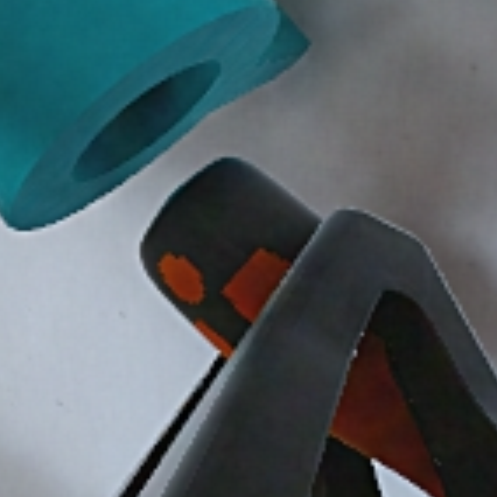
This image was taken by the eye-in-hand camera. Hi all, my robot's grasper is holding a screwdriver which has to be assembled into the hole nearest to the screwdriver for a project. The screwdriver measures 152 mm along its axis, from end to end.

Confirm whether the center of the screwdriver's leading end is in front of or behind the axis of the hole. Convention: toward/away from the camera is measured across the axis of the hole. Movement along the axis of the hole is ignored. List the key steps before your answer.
Leading end at [174, 195], hole at [147, 122]
Gap along the axis ≈ 8.5 mm
Pushed straight in, it lands at [139, 151]
Its miss has a component of 18.3 px away from the viewer
Scale that way ≈ 1.62 px/mm
Offset = 18.3 / 1.62 = 11.3 mm
Answer: behind

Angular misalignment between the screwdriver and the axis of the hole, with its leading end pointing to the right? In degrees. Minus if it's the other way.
-8

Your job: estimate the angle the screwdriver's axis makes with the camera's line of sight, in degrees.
81

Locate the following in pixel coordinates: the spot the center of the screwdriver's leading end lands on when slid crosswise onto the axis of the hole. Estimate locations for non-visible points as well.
[185, 169]

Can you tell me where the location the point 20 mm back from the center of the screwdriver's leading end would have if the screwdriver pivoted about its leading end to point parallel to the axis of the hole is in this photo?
[260, 300]
